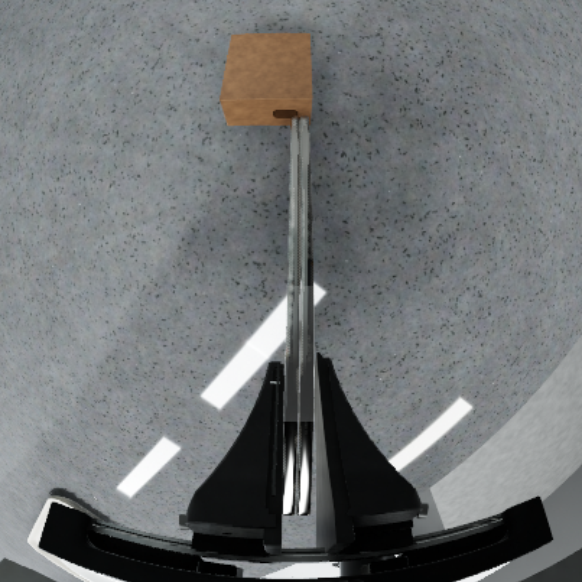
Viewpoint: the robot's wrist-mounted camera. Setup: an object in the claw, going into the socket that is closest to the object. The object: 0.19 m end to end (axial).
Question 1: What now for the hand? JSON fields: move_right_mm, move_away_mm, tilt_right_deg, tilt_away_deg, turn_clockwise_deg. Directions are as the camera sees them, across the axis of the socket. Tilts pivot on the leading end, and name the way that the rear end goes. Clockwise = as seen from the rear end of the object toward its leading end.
{"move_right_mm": -6.7, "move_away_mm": 0.3, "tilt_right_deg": -1, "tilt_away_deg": -9, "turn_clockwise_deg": 0}
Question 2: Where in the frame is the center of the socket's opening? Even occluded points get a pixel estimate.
[285, 114]
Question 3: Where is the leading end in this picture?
[299, 116]
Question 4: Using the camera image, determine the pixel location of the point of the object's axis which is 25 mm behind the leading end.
[300, 165]
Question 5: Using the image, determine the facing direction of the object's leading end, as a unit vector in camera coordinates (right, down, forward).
[0.01, -1.00, 0.08]
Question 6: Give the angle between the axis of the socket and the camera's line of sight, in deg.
52°
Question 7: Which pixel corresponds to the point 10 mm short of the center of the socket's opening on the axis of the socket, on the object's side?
[285, 130]
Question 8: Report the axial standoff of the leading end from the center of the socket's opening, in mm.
2 mm
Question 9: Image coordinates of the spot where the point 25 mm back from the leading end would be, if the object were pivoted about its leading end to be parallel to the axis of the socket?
[299, 162]
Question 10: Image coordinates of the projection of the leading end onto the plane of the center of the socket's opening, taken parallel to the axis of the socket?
[299, 113]
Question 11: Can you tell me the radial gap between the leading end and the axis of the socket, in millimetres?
7 mm
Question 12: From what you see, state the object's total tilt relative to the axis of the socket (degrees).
9°
